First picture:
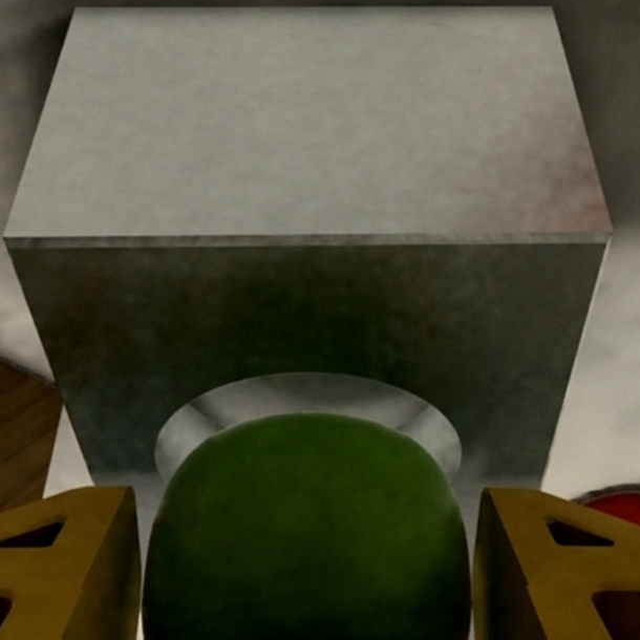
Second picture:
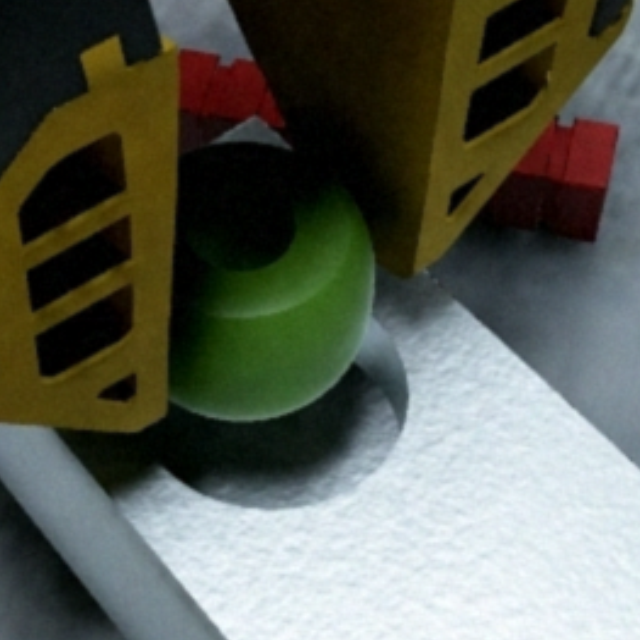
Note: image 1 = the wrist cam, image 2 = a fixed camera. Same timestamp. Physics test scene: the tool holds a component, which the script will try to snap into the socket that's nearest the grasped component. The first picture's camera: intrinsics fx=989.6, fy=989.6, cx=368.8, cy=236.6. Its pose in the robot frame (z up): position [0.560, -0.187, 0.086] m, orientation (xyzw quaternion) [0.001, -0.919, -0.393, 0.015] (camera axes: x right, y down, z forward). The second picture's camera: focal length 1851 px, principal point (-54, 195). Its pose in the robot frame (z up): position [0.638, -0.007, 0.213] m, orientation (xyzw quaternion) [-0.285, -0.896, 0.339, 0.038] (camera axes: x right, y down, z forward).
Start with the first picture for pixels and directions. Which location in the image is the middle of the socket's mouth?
(309, 462)
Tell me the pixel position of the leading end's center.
(311, 476)
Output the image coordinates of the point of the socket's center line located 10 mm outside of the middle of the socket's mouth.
(307, 553)
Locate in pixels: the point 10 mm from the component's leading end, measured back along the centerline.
(308, 578)
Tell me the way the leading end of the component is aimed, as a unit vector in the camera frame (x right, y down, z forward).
[-0.02, -0.74, 0.67]
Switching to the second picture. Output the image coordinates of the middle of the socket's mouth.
(266, 387)
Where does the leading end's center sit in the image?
(239, 330)
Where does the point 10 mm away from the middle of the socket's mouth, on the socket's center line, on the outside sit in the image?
(267, 337)
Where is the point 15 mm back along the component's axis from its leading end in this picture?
(240, 252)
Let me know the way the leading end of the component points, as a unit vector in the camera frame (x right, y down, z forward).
[0.12, 0.61, 0.78]
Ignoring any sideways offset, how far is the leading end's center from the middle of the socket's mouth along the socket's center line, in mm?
5 mm
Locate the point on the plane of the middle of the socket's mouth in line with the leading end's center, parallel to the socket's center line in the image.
(239, 354)
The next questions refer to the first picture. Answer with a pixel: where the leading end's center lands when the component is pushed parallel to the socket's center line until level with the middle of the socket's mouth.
(311, 433)
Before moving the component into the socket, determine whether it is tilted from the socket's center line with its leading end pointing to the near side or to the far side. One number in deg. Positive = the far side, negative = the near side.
-1
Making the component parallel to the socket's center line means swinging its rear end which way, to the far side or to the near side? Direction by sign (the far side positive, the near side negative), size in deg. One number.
-1
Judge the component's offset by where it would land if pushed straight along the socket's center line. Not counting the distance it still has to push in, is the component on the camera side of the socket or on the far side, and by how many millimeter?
On the camera side, 5 mm.
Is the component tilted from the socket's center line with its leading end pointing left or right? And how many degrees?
0°
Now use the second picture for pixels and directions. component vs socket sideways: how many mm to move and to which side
3 mm, right
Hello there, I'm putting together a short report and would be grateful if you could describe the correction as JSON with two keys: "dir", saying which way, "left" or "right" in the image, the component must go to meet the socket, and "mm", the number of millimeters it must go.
{"dir": "right", "mm": 3}
